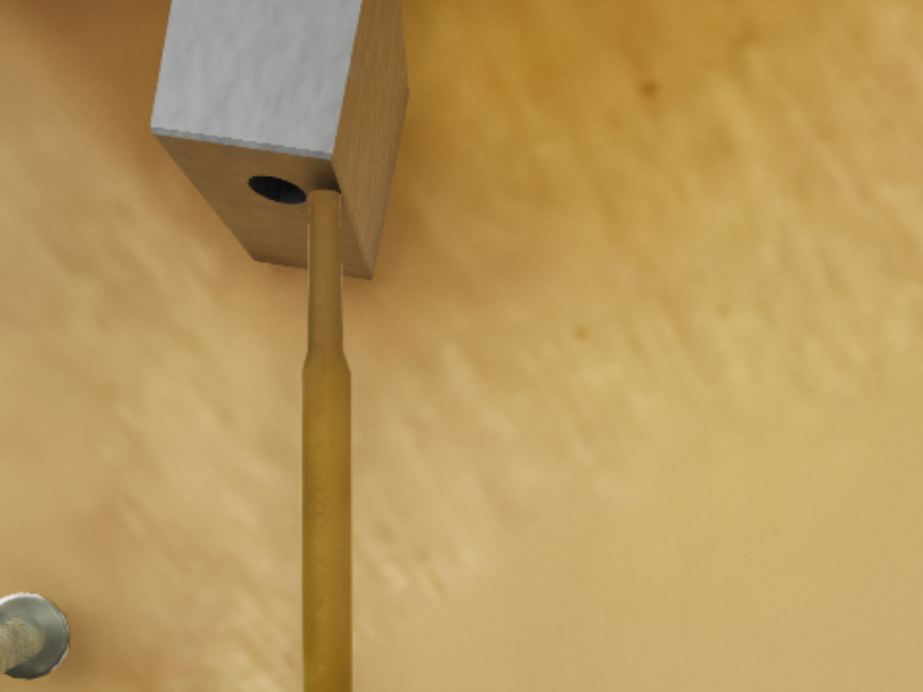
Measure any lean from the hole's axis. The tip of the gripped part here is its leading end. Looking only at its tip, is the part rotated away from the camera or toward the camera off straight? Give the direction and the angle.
Toward the camera, 5°
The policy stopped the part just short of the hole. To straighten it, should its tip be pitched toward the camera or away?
Its tip should be pitched away from the camera.
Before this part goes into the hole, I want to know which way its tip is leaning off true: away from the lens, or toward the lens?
Toward the lens
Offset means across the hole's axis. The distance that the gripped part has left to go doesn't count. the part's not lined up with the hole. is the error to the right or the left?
to the right
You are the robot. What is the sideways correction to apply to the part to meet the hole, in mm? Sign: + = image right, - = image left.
-5 mm
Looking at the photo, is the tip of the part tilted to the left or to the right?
To the left.
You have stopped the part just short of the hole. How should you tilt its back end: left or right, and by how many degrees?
Left, 12°
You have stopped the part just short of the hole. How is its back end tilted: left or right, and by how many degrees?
Right, 12°
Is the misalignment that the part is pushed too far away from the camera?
No
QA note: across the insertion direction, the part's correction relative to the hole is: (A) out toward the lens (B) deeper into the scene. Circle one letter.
B
